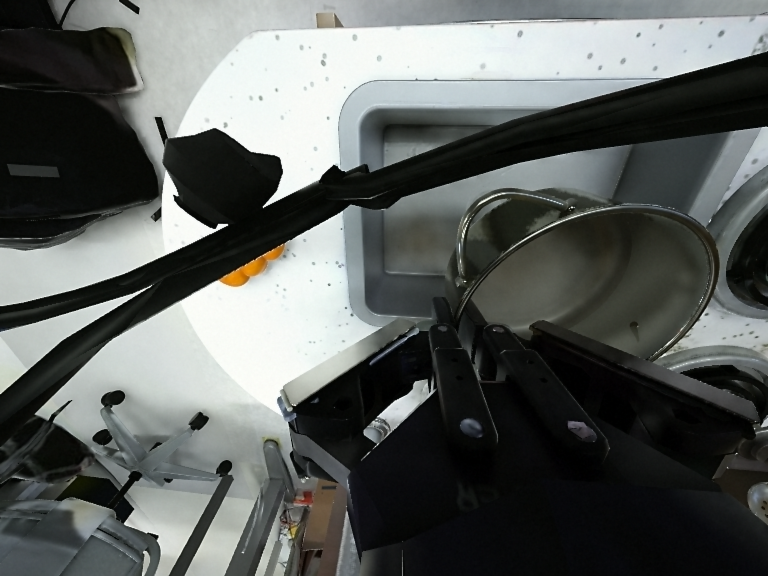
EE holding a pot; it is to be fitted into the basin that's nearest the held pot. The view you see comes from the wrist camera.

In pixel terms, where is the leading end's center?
(524, 268)
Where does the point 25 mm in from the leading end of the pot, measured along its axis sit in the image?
(541, 287)
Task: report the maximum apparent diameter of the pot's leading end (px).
162 px
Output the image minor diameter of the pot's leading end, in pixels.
115 px
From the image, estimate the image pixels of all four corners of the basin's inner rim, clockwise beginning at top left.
(357, 107), (748, 106), (629, 329), (364, 315)
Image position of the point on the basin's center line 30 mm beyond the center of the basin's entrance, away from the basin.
(526, 249)
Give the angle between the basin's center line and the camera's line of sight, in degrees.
26°
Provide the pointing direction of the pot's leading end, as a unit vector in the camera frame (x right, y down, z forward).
[-0.02, -0.55, 0.83]
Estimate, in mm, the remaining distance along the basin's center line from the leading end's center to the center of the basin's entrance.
19.4 mm
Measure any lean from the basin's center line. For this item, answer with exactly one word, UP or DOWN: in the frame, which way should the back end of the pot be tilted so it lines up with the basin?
UP
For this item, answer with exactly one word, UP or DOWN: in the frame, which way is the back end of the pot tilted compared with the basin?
DOWN
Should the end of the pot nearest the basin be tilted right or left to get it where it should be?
right
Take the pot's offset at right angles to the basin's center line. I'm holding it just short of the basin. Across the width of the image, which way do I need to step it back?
To the left.
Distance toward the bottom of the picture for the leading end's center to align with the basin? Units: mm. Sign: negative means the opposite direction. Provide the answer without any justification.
-18.3
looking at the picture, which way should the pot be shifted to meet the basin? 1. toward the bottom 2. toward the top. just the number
2
